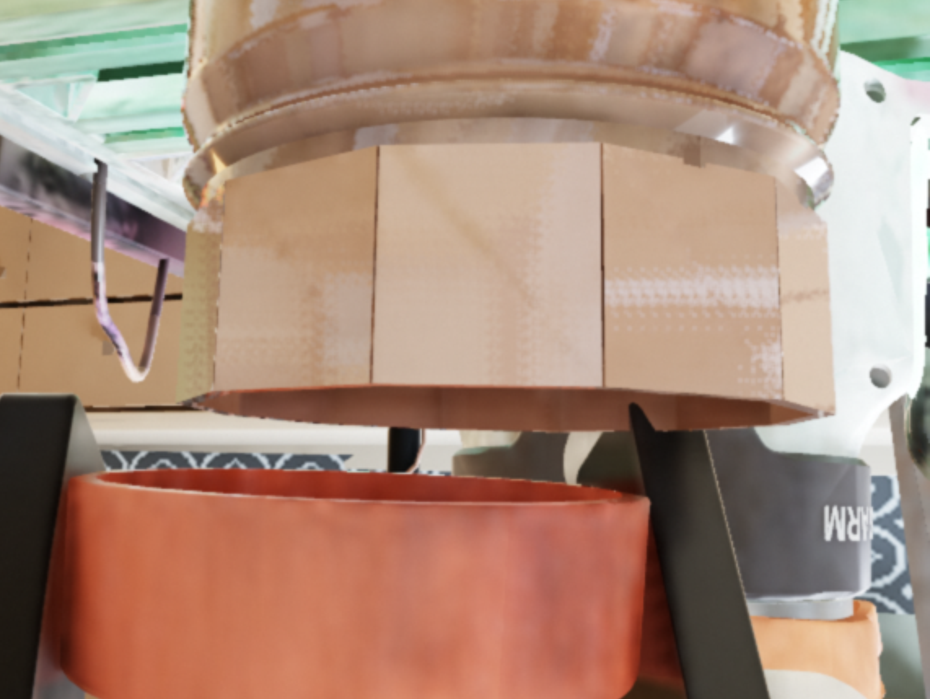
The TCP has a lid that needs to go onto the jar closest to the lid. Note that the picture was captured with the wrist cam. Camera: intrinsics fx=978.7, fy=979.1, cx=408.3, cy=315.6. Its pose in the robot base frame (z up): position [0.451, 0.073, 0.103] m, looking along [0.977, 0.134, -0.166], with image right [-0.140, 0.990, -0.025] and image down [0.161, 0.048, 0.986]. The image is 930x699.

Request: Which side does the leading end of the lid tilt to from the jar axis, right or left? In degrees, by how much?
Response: Right, 1°
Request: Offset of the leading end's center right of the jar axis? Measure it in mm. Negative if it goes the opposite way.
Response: -11.8
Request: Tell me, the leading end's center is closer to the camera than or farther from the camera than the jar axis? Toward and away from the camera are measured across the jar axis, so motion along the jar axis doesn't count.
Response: Farther
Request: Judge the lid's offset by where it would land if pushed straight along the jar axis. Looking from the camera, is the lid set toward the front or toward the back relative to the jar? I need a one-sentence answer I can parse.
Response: It is set toward the back.
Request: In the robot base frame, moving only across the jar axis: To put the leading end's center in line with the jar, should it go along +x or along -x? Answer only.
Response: -x
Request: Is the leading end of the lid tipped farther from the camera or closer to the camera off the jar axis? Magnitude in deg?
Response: Closer, 3°
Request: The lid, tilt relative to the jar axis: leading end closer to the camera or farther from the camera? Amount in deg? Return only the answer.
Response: Closer, 3°
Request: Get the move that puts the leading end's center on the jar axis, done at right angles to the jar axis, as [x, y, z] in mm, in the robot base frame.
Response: [-22.6, 8.5, 0.0]
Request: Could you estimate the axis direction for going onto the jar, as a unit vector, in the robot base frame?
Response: [0.00, 0.00, -1.00]
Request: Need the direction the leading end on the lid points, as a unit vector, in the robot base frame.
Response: [-0.05, 0.00, -1.00]
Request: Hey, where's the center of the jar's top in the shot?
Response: [494, 415]
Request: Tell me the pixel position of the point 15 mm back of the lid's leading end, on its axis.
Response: [355, 633]
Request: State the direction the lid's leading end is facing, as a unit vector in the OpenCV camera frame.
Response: [0.04, -0.99, 0.11]
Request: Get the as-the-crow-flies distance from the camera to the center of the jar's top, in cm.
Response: 8.0 cm
